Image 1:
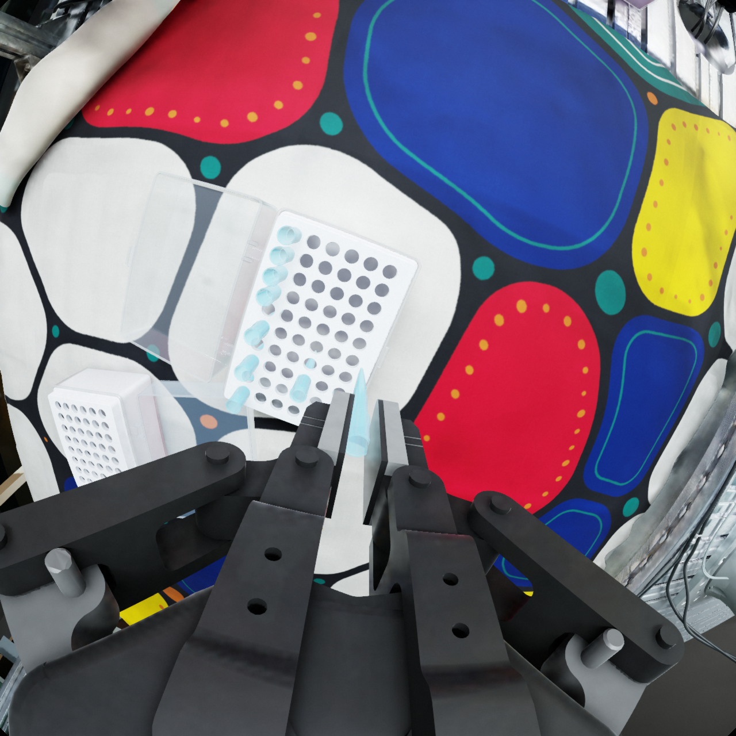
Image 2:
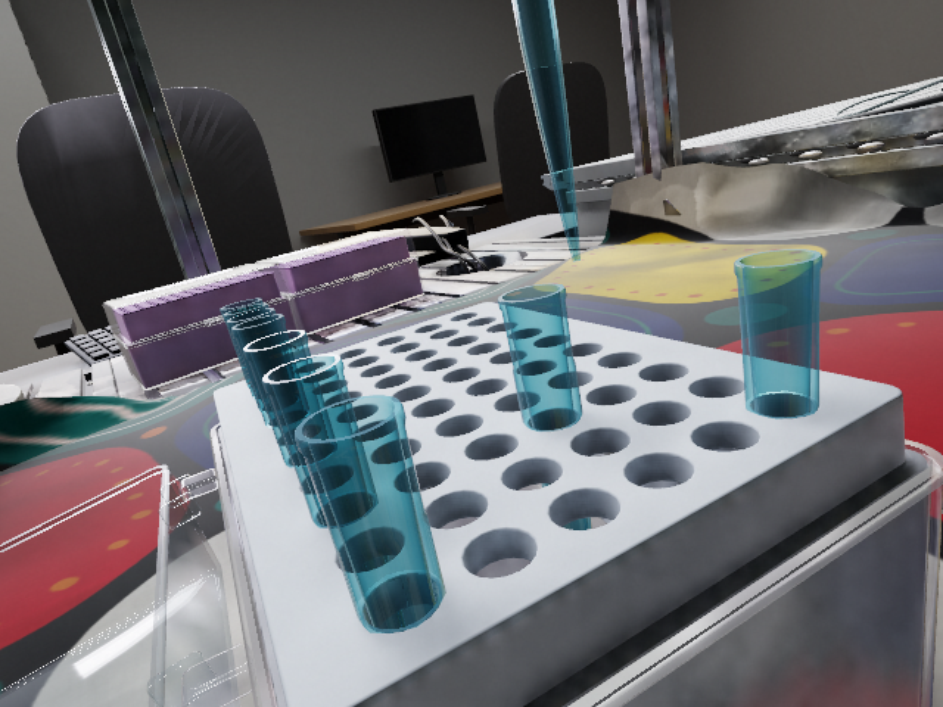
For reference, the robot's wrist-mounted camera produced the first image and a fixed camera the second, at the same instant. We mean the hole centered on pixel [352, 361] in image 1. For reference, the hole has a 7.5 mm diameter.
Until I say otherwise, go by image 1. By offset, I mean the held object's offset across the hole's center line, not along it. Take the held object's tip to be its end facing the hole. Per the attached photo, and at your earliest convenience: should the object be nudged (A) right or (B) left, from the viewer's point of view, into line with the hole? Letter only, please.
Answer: B
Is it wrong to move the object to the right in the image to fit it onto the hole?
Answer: Yes
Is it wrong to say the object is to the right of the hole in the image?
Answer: No
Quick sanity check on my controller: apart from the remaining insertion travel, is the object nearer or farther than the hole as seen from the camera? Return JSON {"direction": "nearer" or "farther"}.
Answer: {"direction": "nearer"}
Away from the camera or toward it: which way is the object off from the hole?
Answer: toward
